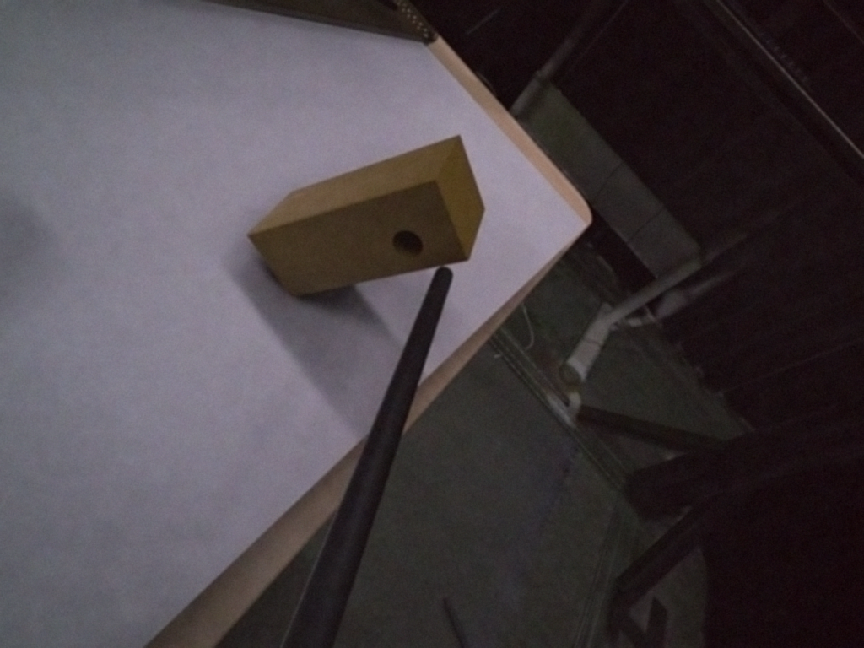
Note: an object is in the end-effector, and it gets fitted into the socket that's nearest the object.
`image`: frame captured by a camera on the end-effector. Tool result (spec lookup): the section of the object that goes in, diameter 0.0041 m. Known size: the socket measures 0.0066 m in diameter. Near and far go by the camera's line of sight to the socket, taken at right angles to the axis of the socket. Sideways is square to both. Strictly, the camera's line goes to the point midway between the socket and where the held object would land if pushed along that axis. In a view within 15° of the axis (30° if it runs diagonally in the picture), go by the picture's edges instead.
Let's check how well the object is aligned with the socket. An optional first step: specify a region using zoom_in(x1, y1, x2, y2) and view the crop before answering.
zoom_in(340, 210, 510, 380)
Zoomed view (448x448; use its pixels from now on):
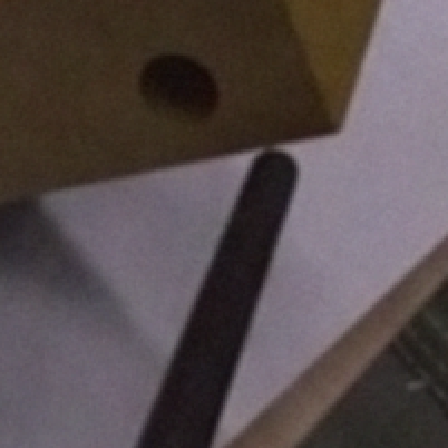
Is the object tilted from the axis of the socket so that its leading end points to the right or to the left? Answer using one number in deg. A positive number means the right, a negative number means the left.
0.0
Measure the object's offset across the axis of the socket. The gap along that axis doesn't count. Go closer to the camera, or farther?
Closer.
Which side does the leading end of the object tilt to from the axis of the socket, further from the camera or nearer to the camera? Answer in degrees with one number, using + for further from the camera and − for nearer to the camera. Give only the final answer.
1.0
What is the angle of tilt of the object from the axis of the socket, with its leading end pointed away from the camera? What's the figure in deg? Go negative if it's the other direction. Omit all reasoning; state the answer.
1.0
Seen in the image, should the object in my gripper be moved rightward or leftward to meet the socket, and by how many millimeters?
Leftward, 9 mm
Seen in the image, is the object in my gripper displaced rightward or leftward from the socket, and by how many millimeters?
Rightward, 9 mm
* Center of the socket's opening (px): [178, 90]
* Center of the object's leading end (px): [277, 163]
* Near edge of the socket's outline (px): [191, 57]
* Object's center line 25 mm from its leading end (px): [195, 387]
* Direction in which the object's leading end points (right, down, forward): [0.23, -0.65, 0.72]
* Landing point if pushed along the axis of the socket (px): [281, 151]
